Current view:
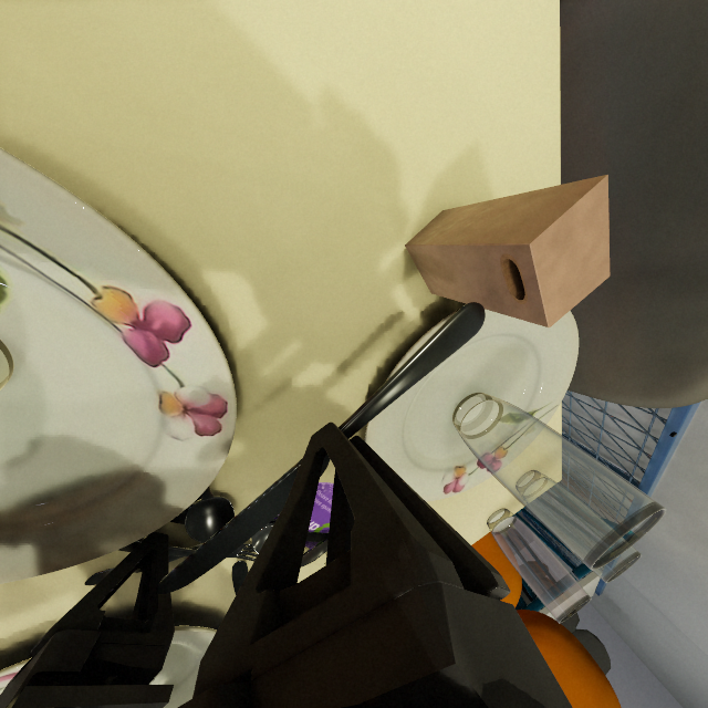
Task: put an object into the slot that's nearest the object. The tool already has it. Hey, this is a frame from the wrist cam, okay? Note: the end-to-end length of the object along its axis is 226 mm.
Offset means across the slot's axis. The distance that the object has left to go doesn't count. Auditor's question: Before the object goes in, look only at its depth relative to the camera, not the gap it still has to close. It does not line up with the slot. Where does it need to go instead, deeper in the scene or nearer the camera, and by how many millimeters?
Nearer the camera, 12.9 mm
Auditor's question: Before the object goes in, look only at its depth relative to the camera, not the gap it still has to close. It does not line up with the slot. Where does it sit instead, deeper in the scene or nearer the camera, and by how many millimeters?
Deeper in the scene, 12.9 mm
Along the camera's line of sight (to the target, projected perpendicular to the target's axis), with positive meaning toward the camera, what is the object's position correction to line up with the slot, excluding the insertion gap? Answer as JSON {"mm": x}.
{"mm": 12.9}
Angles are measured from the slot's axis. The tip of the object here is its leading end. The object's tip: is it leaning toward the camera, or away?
away
